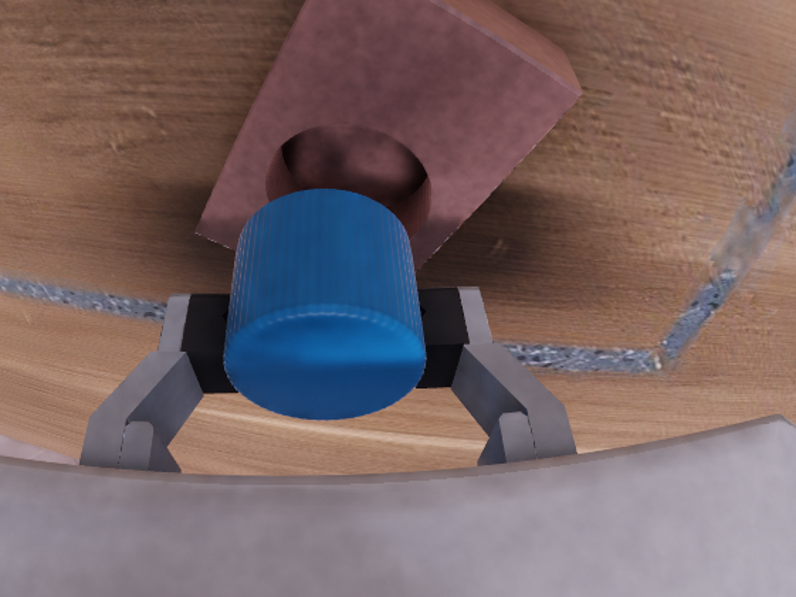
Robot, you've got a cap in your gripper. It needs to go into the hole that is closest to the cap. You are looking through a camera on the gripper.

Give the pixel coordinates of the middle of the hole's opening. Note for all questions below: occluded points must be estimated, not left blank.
[347, 195]
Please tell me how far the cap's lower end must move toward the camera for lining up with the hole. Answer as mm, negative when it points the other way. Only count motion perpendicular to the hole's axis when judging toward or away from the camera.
-1.8
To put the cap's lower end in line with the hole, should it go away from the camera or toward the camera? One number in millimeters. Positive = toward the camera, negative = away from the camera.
-1.8
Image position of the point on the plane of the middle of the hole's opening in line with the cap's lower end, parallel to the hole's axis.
[339, 188]
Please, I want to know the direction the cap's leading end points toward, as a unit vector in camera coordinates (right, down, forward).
[-0.05, -0.68, 0.73]
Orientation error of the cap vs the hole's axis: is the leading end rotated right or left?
left
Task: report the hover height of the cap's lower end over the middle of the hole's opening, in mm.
26.3 mm
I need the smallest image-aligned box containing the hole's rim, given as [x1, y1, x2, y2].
[265, 123, 432, 254]
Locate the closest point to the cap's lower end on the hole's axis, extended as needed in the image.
[333, 264]
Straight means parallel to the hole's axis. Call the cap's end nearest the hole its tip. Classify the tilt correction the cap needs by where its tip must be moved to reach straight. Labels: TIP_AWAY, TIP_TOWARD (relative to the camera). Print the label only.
TIP_TOWARD
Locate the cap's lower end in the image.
[323, 257]
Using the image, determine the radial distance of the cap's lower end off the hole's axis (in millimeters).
3.3 mm
